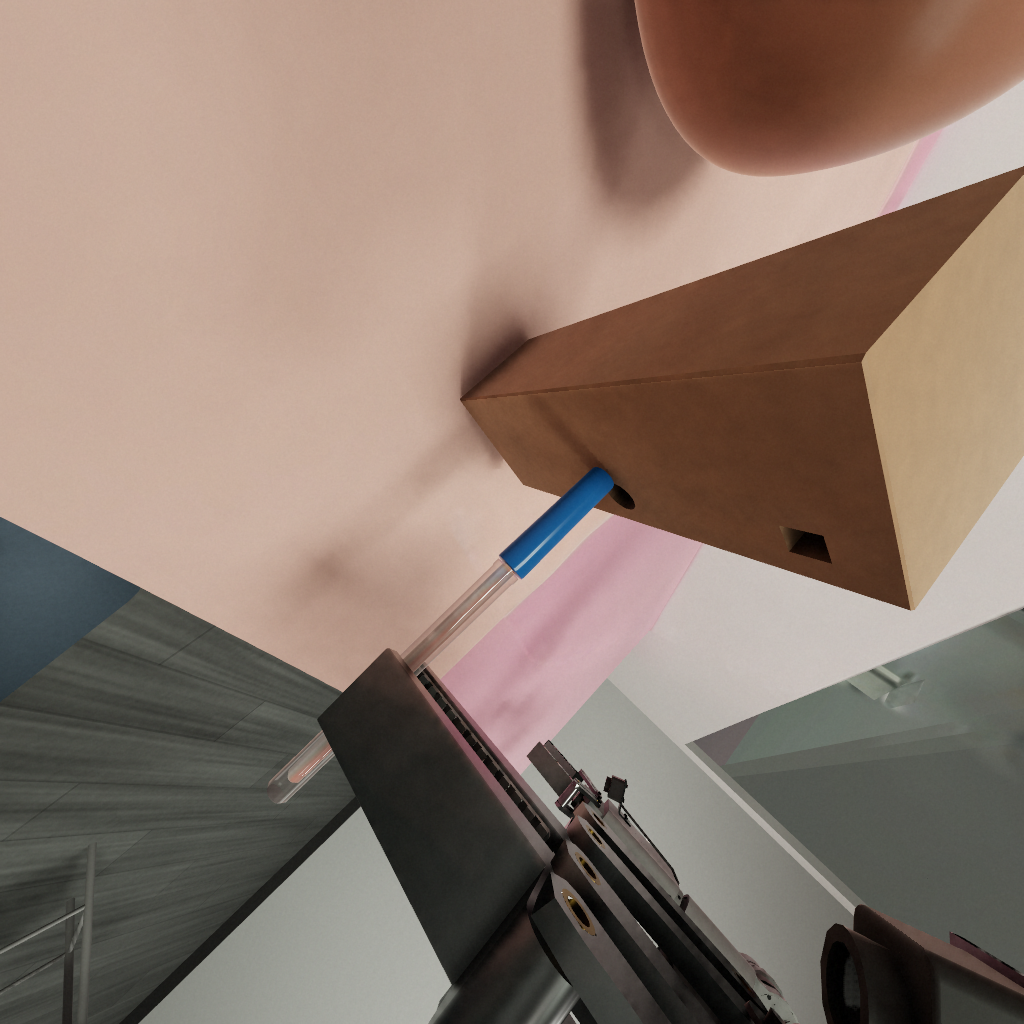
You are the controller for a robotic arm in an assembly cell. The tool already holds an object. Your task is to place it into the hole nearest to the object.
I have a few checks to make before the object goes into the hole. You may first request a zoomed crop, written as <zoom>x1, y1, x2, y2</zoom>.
<zoom>500, 420, 660, 580</zoom>
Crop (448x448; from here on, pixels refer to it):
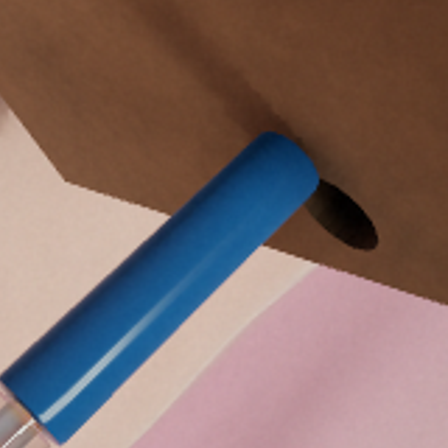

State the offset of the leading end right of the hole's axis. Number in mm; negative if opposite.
-7.9

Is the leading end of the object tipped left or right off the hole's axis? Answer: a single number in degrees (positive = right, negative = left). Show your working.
Leading end at (292, 157)
30 mm back along its center line: (100, 342)
If it were straight, that would be at (105, 345)
The difference has a component of 5.9 px left
At about 9.44 px/mm, that's 5.9 / 9.44 = 0.6 mm
Its back end leans asin(0.6 / 30) = 1° that way, so its leading end points right
Answer: 1

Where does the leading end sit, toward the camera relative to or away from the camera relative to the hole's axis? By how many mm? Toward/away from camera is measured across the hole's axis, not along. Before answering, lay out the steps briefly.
Leading end at (292, 157), hole at (336, 213)
Gap along the axis ≈ 0.2 mm
Pushed straight in, it lands at (293, 156)
Its miss has a component of 12.6 px toward the camera
Scale that way ≈ 3.61 px/mm
Offset = 12.6 / 3.61 = 3.5 mm
Answer: Toward, 3.5 mm
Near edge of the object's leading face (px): (302, 144)
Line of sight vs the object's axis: 67°
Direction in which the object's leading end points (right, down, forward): [0.72, -0.67, 0.18]
